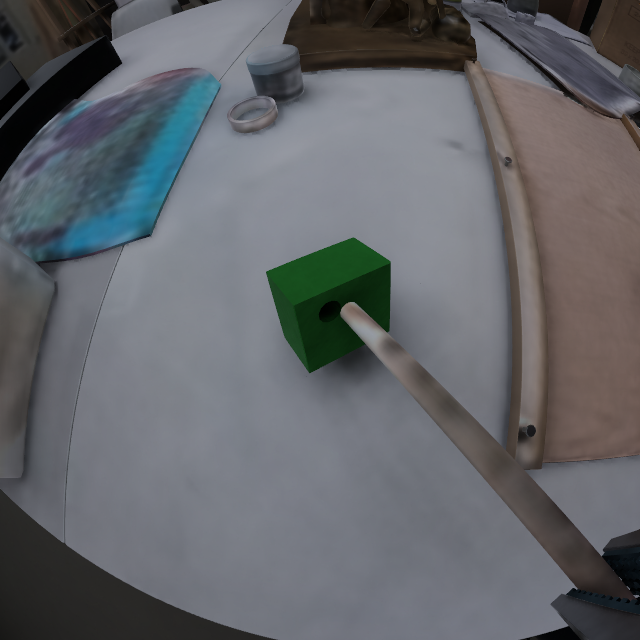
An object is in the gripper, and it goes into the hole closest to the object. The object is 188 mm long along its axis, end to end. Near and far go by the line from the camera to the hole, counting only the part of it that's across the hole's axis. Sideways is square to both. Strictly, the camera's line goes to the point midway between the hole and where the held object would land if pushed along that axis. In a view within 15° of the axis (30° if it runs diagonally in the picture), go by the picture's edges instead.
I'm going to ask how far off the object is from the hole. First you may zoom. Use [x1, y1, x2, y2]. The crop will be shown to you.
[290, 240, 410, 360]
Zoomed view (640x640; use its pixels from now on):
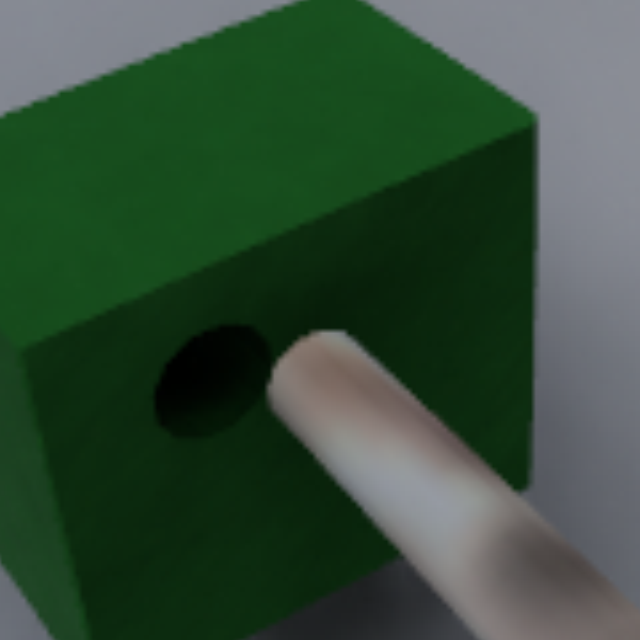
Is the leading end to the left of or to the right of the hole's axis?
right
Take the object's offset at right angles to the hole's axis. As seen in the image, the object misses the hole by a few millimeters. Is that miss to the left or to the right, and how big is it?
To the right, 6.1 mm
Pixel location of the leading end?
(313, 375)
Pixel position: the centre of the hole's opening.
(213, 382)
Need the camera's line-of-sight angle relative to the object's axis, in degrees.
50°
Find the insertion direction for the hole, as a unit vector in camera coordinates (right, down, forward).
[-0.48, -0.55, 0.69]
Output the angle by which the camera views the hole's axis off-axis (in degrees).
47°
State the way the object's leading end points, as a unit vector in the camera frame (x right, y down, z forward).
[-0.48, -0.56, 0.67]
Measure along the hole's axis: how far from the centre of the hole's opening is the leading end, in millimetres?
5.8 mm
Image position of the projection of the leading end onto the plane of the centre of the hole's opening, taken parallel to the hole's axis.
(275, 338)
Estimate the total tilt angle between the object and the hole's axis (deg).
1°
